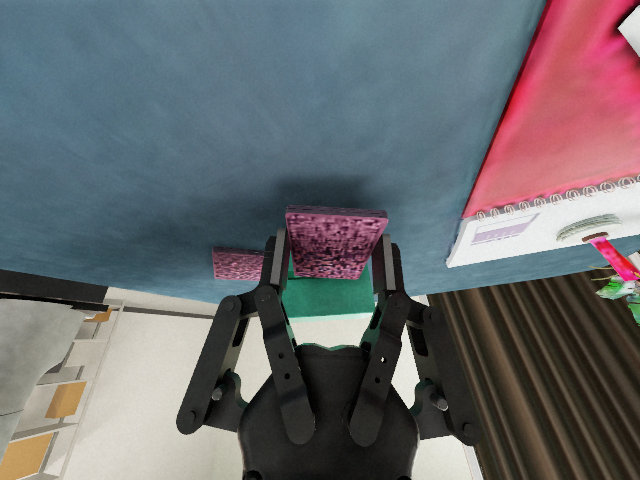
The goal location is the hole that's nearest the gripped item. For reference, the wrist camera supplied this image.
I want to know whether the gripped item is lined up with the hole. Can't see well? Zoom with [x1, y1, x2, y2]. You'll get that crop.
[280, 200, 410, 330]
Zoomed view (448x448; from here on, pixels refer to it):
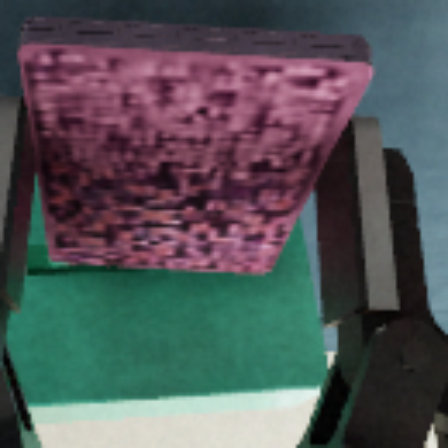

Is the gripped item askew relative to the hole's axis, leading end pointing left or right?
Right

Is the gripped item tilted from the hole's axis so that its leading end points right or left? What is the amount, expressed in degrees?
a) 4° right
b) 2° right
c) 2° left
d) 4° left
a

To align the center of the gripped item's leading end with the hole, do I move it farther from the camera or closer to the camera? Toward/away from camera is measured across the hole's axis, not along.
Farther

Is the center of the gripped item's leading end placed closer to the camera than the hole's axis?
Yes

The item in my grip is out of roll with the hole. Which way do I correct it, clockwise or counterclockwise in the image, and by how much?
Counterclockwise, by 7°.

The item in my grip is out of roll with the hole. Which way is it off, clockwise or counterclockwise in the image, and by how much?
Clockwise, by 7°.

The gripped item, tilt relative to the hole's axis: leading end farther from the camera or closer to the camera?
Closer

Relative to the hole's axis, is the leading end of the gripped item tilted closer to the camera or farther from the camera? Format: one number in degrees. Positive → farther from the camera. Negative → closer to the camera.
-4
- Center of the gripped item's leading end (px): (159, 258)
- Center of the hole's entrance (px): (132, 255)
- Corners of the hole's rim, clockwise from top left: (23, 245), (236, 236), (240, 266), (23, 275)
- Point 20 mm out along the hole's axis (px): (138, 231)
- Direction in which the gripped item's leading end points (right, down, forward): [-0.04, 0.55, 0.84]

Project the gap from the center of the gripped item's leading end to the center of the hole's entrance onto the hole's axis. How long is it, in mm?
Hard to tell from this far: about 8 to 30 mm. A closer look would settle it.
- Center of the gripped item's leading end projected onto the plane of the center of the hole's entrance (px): (154, 272)
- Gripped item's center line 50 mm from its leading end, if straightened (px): (187, 183)
